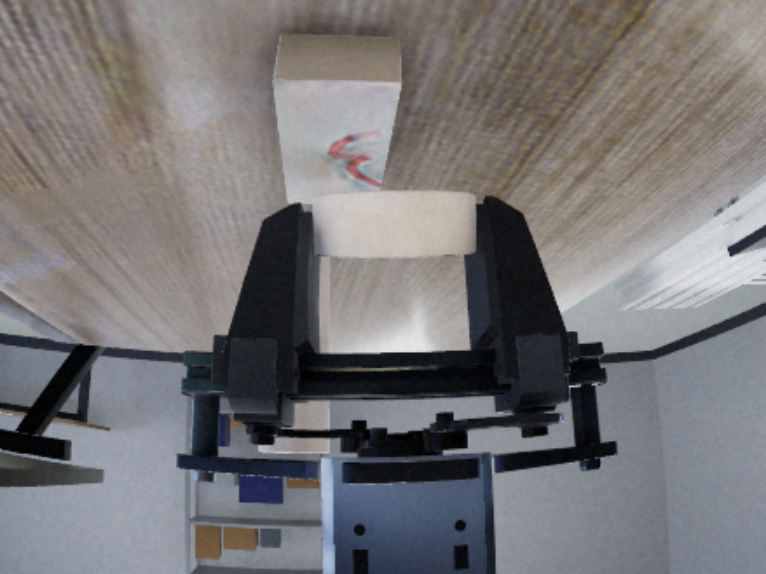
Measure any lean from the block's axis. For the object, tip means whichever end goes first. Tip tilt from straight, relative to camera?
25° toward the camera.
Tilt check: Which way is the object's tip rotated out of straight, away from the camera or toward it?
The tip is rotated 25° toward the camera.
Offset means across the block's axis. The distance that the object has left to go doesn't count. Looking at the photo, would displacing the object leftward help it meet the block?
Yes
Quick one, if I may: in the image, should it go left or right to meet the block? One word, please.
left
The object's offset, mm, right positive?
15.7 mm
